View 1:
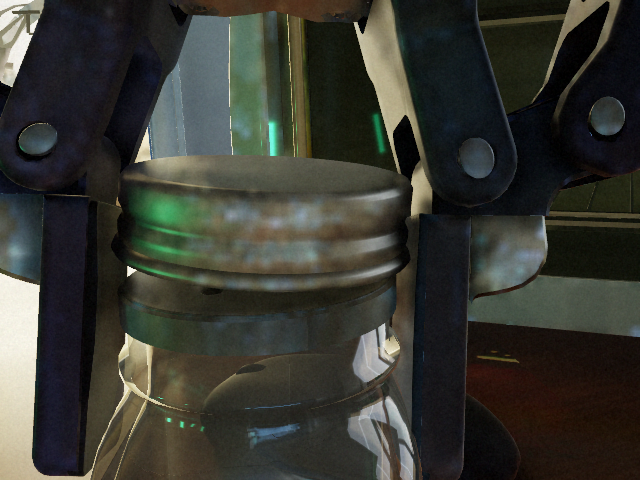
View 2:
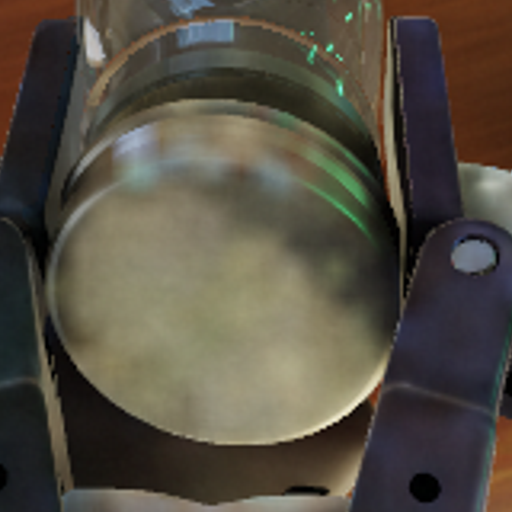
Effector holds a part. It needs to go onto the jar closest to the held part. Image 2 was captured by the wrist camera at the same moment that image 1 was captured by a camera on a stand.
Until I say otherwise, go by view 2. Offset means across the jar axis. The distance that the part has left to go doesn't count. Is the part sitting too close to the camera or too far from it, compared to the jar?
Too far
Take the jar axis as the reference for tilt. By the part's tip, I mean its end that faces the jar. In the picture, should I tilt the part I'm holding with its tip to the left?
Yes
